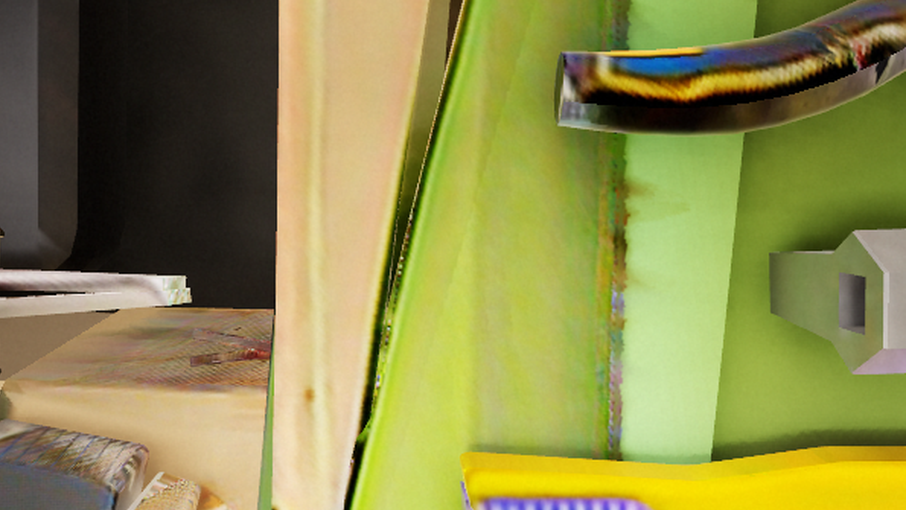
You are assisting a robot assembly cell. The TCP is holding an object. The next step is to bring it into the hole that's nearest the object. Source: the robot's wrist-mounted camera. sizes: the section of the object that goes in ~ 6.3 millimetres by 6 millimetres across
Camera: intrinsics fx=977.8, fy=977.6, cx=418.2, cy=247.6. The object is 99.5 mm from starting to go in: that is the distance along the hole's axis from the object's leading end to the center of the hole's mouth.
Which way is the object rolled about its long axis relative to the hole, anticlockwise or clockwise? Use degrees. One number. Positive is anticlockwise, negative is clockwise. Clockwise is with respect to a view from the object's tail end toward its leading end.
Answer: 3
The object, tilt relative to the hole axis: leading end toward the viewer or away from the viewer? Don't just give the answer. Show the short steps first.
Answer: If it were straight, the object would be seen about 102° from end-on
It's seen about 122° from end-on
Its tail end leans 122 - 102 = 20° away from the viewer, so its leading end points toward the viewer
Final answer: toward
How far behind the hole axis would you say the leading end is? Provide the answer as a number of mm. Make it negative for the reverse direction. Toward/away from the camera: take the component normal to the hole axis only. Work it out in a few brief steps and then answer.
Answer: Leading end at [179, 290], hole at [851, 302]
Gap along the axis ≈ 99.5 mm
Pushed straight in, it lands at [870, 273]
Its miss has a component of 20.1 px toward the viewer
Scale that way ≈ 3.3 px/mm
Offset = 20.1 / 3.3 = 6.1 mm
Final answer: -6.1
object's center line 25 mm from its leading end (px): [32, 295]
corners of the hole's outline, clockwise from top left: [839, 271], [865, 276], [865, 335], [838, 327]
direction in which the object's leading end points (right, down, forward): [0.95, -0.04, -0.31]
